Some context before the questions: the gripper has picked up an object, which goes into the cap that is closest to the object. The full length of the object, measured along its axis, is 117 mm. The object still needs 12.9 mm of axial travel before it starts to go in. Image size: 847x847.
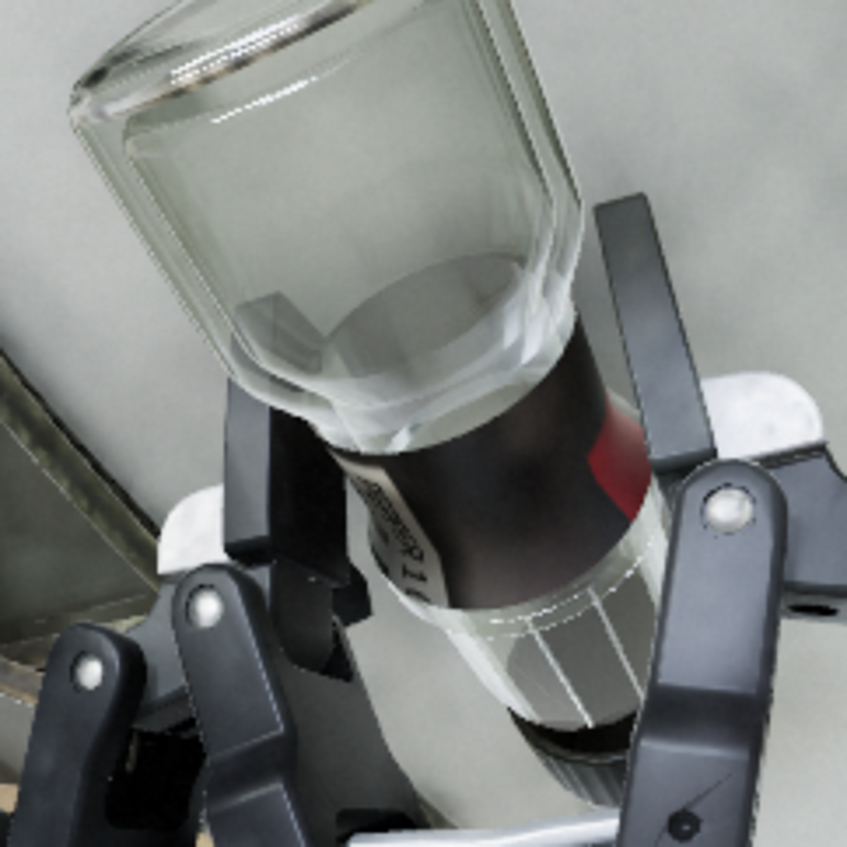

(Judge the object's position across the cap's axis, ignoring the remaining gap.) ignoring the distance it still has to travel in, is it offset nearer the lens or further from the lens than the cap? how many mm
nearer the lens, 2.1 mm

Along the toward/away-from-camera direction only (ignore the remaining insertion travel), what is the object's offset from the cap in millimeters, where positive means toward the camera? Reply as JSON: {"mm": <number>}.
{"mm": 2.1}

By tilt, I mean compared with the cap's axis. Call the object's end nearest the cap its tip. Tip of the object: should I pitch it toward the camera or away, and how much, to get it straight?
Toward, 3°

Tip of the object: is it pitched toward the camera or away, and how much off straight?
Away, 3°
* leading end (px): [584, 637]
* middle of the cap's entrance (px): [611, 661]
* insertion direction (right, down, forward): [0.34, 0.76, 0.56]
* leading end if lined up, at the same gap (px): [592, 623]
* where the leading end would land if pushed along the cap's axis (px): [603, 675]
